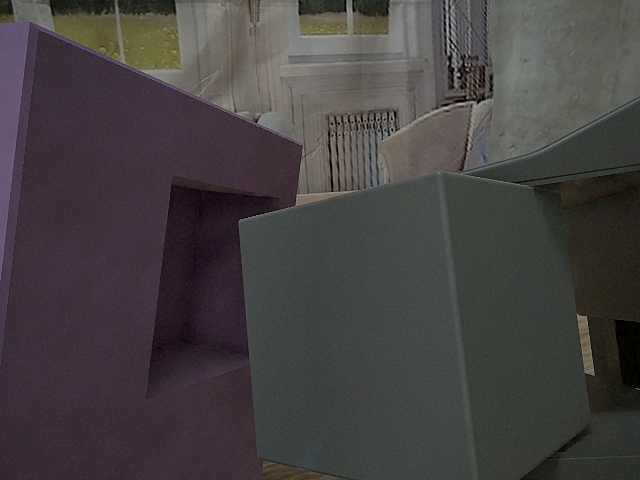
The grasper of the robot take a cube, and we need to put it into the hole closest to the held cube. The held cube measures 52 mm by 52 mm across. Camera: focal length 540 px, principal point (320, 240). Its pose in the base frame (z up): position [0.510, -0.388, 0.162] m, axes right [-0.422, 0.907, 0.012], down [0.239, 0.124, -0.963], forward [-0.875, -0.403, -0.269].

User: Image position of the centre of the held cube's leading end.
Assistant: (327, 324)
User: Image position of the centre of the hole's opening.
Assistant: (223, 283)
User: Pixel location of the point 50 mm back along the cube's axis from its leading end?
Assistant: (518, 318)
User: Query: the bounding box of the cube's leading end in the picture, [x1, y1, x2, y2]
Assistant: [236, 219, 397, 460]
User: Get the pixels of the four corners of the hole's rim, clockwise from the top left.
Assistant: (172, 175), (280, 198), (259, 360), (145, 400)
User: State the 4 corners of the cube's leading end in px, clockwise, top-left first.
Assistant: (236, 219), (378, 224), (397, 405), (256, 460)
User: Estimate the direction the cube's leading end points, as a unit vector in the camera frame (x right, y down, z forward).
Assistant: [-0.72, 0.13, 0.68]
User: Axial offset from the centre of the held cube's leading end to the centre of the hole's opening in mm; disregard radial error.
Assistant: 33.4 mm
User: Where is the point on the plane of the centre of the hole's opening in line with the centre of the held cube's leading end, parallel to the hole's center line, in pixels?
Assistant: (217, 301)
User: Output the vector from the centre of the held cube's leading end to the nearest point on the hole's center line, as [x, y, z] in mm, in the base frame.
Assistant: [-3.1, 0.0, 4.3]
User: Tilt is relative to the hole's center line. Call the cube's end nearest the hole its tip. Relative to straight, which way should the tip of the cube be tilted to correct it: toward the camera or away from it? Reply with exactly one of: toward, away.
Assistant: toward
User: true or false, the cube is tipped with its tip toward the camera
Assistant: false
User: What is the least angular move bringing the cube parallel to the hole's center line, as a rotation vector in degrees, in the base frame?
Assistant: [-19, 0, 16]
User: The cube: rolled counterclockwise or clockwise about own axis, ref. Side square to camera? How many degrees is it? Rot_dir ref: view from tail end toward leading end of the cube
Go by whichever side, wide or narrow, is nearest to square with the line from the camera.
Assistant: counterclockwise, 5°
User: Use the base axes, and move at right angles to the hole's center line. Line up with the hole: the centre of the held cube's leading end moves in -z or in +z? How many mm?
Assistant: +z, 4.3 mm
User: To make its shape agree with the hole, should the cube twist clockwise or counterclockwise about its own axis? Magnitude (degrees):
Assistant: clockwise, 2°
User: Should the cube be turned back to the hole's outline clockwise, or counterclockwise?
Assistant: clockwise
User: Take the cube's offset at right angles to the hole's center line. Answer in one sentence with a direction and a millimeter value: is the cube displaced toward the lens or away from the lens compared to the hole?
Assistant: It is displaced 1.0 mm toward the lens.
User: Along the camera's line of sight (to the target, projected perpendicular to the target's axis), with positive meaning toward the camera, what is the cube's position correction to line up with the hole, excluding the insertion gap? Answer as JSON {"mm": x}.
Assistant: {"mm": -1.0}
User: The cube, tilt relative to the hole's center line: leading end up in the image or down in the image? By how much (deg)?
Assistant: down, 10°
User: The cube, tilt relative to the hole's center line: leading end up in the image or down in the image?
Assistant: down
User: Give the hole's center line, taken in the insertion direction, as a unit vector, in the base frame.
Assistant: [0.00, -1.00, 0.00]
